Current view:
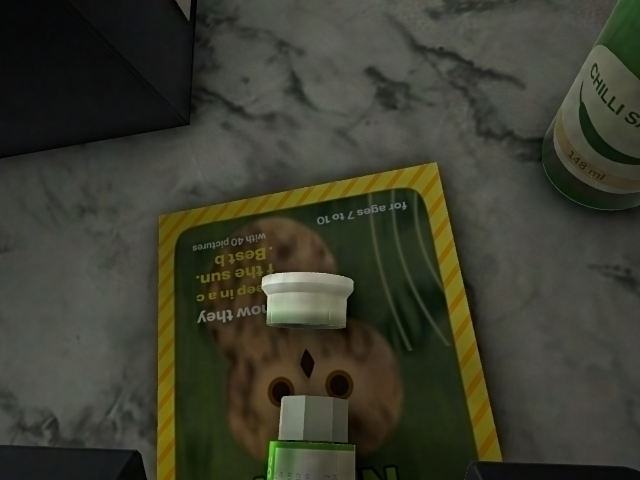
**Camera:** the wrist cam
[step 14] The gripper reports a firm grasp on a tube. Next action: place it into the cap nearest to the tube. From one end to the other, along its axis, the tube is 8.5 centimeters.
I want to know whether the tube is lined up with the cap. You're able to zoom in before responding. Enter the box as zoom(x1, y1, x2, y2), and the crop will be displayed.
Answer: zoom(190, 240, 430, 480)
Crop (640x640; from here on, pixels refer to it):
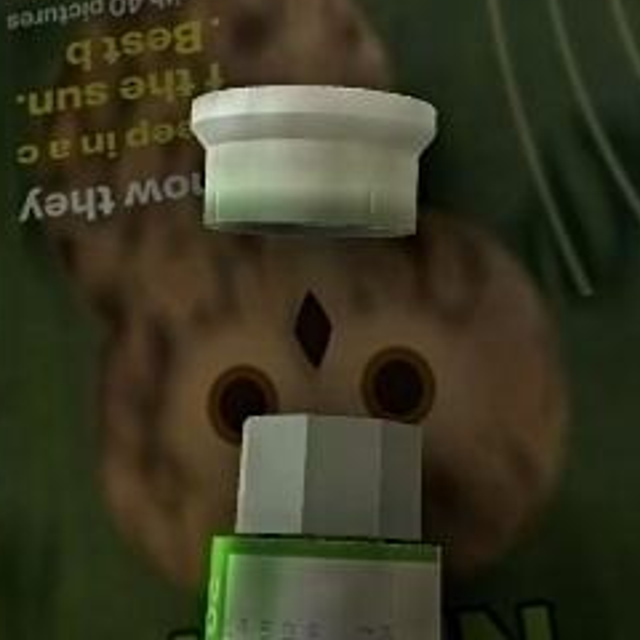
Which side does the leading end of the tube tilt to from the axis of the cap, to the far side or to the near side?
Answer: Far side
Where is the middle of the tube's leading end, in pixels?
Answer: x=331, y=424
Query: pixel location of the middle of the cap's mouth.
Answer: x=309, y=230
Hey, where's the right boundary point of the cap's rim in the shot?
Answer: x=403, y=233
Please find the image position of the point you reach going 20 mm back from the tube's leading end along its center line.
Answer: x=324, y=596
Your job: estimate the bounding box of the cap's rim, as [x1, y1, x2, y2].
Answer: [216, 223, 401, 236]
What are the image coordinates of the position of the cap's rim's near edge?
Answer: x=309, y=224
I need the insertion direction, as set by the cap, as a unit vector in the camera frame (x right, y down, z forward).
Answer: [0.03, -0.97, 0.26]
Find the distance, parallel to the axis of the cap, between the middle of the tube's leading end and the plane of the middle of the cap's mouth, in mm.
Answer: 24.8 mm
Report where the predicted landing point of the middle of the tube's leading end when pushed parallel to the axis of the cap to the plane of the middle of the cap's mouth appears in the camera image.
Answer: x=337, y=231
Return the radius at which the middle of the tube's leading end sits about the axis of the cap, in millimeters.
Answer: 3.8 mm
